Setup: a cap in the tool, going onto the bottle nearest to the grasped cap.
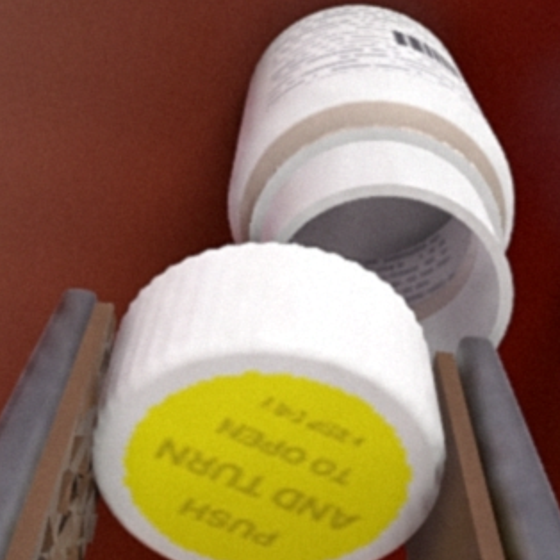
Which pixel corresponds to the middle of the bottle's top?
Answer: (383, 300)
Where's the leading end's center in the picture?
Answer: (270, 368)
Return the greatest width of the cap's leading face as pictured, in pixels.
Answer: 314 px
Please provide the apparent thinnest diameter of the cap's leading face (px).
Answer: 232 px
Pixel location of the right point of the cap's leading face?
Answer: (429, 366)
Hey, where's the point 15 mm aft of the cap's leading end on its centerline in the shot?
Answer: (265, 478)
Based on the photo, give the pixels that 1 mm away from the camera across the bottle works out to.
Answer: 7.1
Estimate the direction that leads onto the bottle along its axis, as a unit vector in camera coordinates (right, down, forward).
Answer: [0.05, -0.31, 0.95]
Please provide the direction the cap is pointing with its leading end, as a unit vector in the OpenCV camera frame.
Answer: [0.04, -0.44, 0.89]
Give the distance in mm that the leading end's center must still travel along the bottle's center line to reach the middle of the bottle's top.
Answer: 5 mm
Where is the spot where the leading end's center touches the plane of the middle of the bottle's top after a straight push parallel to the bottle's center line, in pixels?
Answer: (272, 344)
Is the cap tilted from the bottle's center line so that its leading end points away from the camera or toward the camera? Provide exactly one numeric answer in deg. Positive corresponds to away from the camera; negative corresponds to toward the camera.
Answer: -8
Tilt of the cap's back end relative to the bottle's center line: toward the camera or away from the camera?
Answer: Away
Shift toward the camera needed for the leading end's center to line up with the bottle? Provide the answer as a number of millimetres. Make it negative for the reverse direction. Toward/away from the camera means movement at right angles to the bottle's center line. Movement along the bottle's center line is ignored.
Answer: 6
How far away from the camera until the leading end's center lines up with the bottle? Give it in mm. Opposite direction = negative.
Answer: -6
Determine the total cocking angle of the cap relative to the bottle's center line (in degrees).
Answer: 8°
